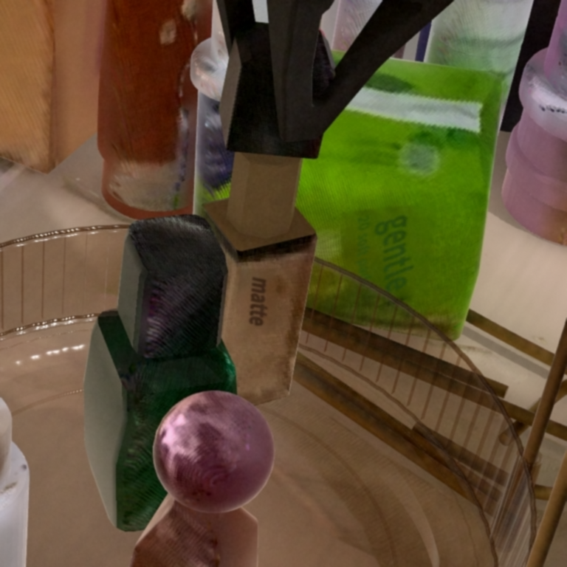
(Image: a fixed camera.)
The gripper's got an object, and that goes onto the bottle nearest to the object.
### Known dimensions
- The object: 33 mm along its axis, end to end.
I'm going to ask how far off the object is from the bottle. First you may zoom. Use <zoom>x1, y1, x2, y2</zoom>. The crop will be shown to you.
<zoom>210, 70, 360, 220</zoom>
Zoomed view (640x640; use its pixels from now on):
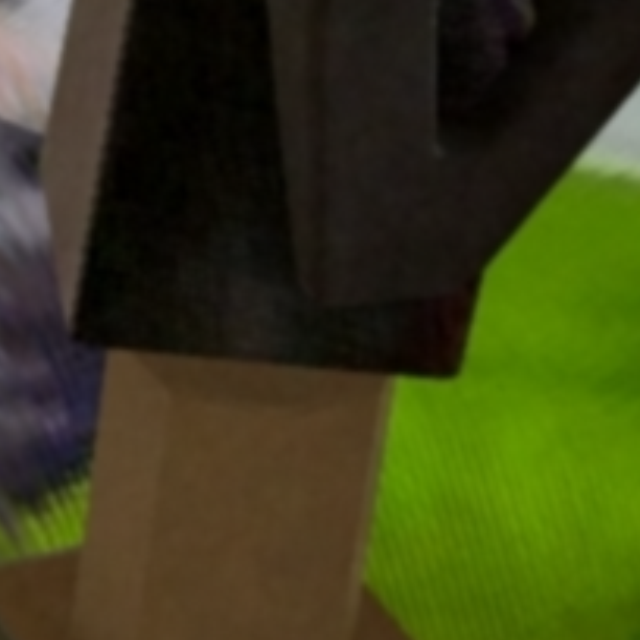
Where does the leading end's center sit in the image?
[247, 266]
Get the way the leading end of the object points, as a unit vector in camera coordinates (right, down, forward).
[-0.19, 0.78, 0.59]
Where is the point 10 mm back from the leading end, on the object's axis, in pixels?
[271, 157]
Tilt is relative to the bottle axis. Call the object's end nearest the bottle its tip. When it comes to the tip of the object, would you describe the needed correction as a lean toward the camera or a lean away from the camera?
Away
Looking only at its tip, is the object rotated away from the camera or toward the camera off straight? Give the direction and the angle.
Toward the camera, 3°
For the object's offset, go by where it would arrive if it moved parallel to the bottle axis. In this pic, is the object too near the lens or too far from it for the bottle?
Too far
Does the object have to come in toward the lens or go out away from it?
in
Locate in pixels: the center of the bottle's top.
[258, 330]
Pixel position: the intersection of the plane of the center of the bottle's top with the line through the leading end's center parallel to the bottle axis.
[239, 321]
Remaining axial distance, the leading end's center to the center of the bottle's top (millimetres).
5 mm
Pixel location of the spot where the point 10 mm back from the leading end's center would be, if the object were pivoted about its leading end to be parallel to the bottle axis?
[263, 159]
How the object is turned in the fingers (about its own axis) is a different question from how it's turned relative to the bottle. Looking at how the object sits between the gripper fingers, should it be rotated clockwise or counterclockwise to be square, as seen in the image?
Counterclockwise
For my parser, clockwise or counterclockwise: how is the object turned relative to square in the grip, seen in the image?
clockwise
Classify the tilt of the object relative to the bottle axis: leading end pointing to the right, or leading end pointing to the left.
left
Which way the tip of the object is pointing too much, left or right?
It points too much to the left.
